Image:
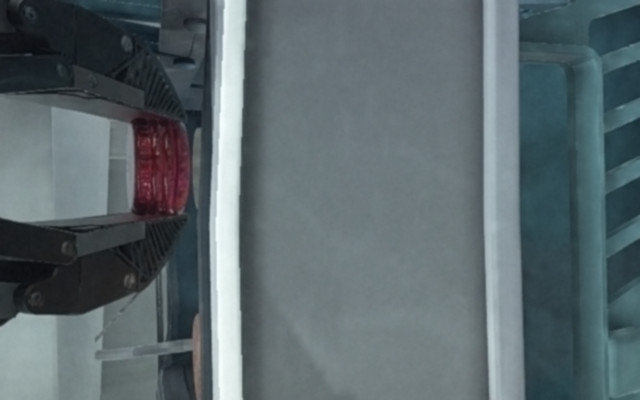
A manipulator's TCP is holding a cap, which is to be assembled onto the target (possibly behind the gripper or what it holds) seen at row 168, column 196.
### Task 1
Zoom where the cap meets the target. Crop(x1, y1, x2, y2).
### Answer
crop(110, 90, 240, 220)
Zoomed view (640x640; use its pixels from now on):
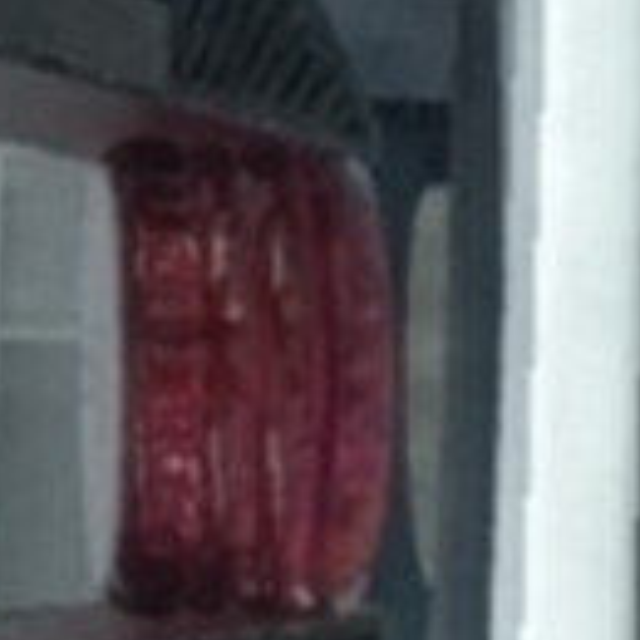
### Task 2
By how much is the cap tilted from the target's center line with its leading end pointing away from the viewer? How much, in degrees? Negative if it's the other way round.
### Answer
7
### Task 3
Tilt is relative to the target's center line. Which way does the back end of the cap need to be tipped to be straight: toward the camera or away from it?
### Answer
The back end needs to be tipped away from the camera.
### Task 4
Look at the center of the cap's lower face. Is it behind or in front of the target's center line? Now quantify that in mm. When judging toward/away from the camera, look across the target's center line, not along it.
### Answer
Hard to tell from this view: somewhere between 8 mm in front and 7 mm behind. I'd look again from closer, or from another side.
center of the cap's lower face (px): [349, 385]
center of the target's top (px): [426, 387]
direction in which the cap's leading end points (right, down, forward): [0.87, -0.01, 0.49]
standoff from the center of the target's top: 6 mm
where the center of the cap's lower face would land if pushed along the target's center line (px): [427, 386]
